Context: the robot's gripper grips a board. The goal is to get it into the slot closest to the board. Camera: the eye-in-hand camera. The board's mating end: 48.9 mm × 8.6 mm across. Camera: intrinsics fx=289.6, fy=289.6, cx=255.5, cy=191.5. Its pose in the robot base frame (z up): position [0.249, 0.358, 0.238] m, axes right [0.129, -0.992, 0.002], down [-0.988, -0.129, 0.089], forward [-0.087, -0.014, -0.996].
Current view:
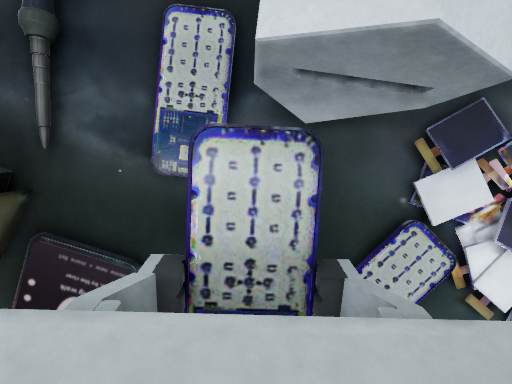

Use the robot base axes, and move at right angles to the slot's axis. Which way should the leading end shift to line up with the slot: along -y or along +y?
-y
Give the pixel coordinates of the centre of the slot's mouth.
[359, 81]
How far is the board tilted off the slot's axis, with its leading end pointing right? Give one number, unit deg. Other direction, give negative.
-5
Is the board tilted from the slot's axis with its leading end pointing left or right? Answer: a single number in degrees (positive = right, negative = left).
-5
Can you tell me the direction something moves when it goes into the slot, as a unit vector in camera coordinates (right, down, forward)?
[0.13, -0.99, -0.09]
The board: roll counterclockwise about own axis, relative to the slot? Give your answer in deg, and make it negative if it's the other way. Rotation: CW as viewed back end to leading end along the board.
-1
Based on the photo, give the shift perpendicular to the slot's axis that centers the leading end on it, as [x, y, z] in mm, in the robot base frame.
[0.0, -34.7, 0.0]
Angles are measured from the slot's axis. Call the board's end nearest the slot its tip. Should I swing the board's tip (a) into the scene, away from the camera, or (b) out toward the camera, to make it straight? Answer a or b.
a
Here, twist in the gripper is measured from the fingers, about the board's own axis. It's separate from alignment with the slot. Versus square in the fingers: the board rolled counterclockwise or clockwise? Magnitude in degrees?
Clockwise, 1°
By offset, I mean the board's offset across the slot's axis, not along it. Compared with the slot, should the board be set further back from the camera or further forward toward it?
Further back
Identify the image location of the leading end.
[257, 126]
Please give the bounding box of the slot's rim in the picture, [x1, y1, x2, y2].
[289, 67, 435, 94]
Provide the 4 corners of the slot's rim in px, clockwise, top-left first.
[293, 67], [435, 87], [418, 94], [289, 76]
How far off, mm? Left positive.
34.3 mm
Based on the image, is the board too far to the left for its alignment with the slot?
Yes
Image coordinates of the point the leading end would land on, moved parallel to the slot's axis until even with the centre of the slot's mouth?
[264, 69]
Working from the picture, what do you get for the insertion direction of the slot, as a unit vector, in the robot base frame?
[1.00, 0.00, 0.00]
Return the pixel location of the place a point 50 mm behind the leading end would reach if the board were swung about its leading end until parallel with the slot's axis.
[240, 257]
